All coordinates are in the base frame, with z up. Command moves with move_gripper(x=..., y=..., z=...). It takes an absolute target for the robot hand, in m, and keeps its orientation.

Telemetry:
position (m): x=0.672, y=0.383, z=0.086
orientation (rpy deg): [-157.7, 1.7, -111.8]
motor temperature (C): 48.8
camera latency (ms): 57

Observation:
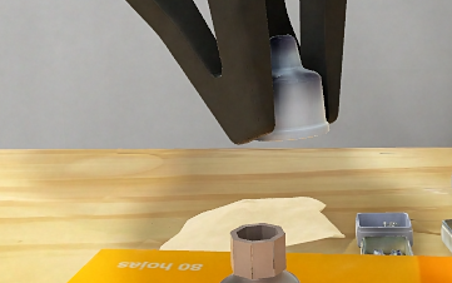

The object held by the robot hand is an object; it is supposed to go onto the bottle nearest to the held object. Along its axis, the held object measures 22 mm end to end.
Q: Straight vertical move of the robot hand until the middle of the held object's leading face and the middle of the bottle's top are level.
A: move_gripper(x=0.672, y=0.383, z=0.063)

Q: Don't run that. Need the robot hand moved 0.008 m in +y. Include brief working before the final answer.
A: Now at x=0.672, y=0.383, z=0.086
Move by x=0.000, y=0.008, z=0.000
x: 0.672 + 0.000 = 0.672
y: 0.383 + 0.008 = 0.391
z: 0.086 + 0.000 = 0.086
So: move_gripper(x=0.672, y=0.391, z=0.086)

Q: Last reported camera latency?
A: 57 ms
